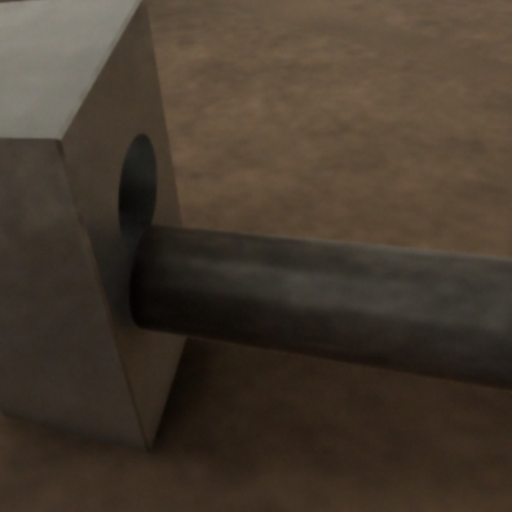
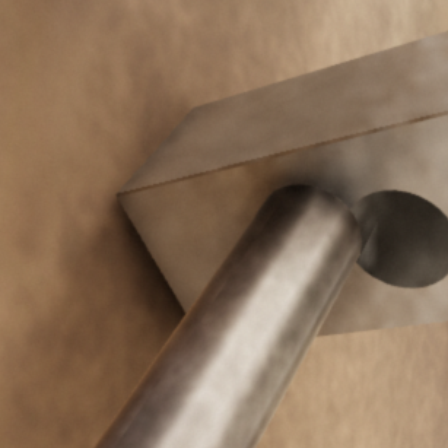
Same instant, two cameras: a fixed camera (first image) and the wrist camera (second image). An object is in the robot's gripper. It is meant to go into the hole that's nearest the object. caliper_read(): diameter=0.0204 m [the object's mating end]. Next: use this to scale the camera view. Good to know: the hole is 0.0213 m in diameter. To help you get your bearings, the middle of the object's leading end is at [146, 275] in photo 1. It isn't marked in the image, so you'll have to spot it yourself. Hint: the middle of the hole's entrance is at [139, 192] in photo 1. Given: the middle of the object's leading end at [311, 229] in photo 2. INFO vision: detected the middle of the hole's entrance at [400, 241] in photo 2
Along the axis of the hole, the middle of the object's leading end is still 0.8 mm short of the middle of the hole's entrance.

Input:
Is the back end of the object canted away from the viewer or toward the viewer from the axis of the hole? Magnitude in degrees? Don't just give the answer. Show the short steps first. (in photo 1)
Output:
Leading end at [146, 275]
50 mm back along its center line: [457, 317]
If it were straight, that would be at [458, 310]
The difference has a component of 0.4 px toward the viewer
At about 0.73 px/mm, that's 0.4 / 0.73 = 0.5 mm
Its back end leans asin(0.5 / 50) = 1° that way, so its leading end points away from the viewer
Answer: toward, 1°
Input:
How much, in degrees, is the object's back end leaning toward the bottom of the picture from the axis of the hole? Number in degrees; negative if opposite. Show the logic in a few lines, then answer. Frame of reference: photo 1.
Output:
Leading end at [146, 275]
50 mm back along its center line: [457, 317]
If it were straight, that would be at [458, 310]
The difference has a component of 7.2 px toward the bottom of the picture
At about 6.45 px/mm, that's 7.2 / 6.45 = 1.1 mm
Its back end leans asin(1.1 / 50) = 1° that way, so its leading end points toward the top of the picture
Answer: 1
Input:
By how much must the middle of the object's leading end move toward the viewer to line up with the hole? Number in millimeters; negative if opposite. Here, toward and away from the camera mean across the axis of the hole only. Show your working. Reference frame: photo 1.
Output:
Photo 1: leading end at [146, 275], hole at [139, 192]
Photo 2: leading end at [311, 229], hole at [400, 241]
Let g be the gap along the axis, d the offset away from photo 1's camera, and s the offset downward in photo 1
s ≈ 15.1 mm
In photo 1 it looks 2.5 mm out along the axis: 0.95 g + 0.32 d - 0.02 s = 2.5
In photo 2 it looks 4.6 mm out along the axis: 0.63 g + 0.77 d - 0.06 s = 4.6
Solving: g = 0.7 mm, d = 6.5 mm
Answer: 6.5
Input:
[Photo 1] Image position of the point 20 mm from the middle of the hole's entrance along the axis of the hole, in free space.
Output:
[254, 198]
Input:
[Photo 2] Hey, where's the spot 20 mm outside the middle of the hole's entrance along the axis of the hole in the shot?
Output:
[367, 311]
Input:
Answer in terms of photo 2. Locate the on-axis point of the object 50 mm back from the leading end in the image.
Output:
[196, 415]
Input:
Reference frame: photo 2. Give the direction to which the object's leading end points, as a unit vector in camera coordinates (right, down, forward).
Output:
[0.40, -0.63, 0.67]
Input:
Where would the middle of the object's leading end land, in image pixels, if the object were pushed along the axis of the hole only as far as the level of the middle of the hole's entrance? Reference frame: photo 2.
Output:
[312, 227]
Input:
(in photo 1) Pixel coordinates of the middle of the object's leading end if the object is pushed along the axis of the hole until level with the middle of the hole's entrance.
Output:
[142, 275]
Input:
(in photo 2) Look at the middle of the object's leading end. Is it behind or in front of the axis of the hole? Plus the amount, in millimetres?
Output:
behind, 6.3 mm
